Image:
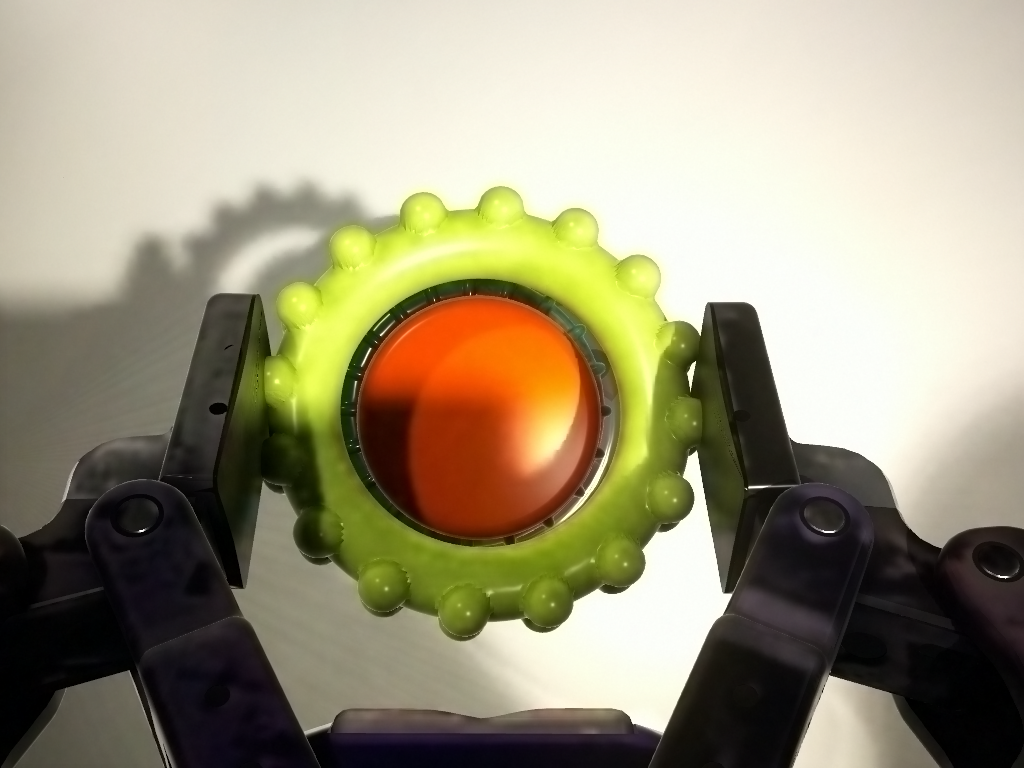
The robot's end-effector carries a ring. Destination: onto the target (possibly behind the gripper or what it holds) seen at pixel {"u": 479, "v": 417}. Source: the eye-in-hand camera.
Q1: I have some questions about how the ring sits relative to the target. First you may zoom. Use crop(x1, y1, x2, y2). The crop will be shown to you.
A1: crop(150, 10, 730, 590)
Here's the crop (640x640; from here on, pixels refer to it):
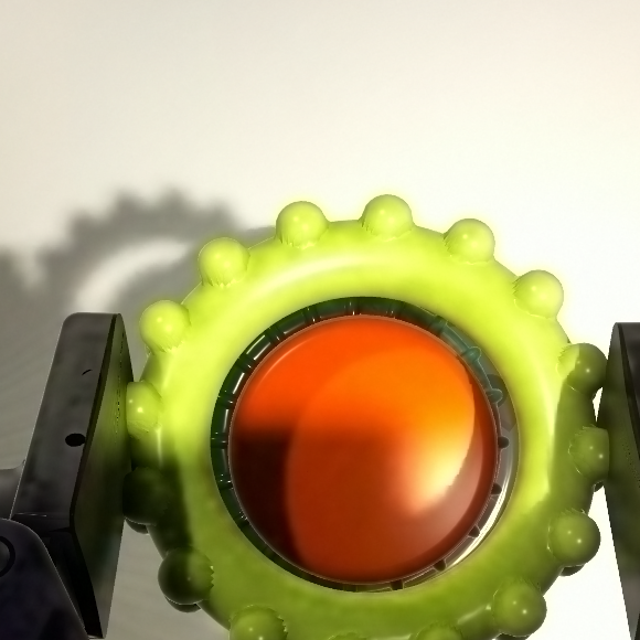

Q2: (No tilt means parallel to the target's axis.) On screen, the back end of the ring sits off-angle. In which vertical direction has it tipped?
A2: Up

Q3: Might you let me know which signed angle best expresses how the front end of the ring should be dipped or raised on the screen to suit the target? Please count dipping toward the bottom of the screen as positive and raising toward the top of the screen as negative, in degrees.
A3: -14.6°
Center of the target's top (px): (363, 450)
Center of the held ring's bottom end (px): (364, 452)
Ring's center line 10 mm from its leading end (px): (366, 435)
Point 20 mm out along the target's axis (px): (365, 453)
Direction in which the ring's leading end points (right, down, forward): [-0.05, 0.26, 0.97]

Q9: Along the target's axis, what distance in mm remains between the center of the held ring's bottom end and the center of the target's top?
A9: Can't tell exactly from nearly end-on: roughly 4 to 25 mm. A look from the side would settle it.
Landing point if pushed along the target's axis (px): (363, 451)
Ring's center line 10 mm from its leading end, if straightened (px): (365, 454)
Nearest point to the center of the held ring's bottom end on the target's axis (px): (364, 451)
